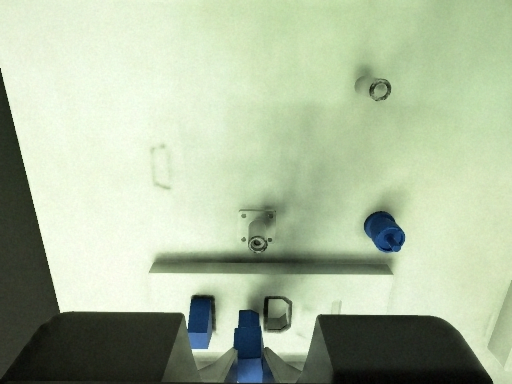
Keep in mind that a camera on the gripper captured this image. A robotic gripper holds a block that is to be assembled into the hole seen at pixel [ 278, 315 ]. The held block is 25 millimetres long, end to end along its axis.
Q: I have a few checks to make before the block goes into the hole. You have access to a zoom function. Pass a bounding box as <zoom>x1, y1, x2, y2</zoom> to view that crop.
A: <zoom>170, 264, 290, 384</zoom>
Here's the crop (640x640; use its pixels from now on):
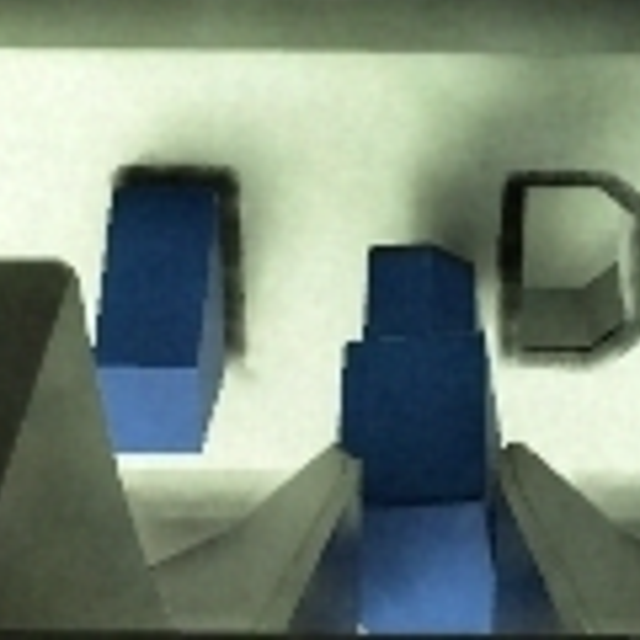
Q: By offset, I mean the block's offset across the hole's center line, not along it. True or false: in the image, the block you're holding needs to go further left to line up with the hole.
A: False
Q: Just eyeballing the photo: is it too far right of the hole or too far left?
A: It's too far left.
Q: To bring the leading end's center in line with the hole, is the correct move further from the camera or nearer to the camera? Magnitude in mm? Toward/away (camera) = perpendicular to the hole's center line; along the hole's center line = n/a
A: Further, 1 mm
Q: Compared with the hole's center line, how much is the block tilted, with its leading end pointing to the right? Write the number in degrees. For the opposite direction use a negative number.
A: 2
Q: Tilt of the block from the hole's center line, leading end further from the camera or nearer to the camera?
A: Nearer
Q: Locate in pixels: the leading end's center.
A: (430, 310)
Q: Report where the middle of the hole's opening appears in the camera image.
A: (576, 272)
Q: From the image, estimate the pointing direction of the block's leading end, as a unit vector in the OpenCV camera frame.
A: [0.00, -0.52, 0.85]
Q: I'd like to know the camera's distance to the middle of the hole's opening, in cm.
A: 17.9 cm
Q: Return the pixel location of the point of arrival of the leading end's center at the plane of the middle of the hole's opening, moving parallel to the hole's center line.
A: (430, 272)
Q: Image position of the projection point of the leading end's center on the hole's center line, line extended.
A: (580, 309)
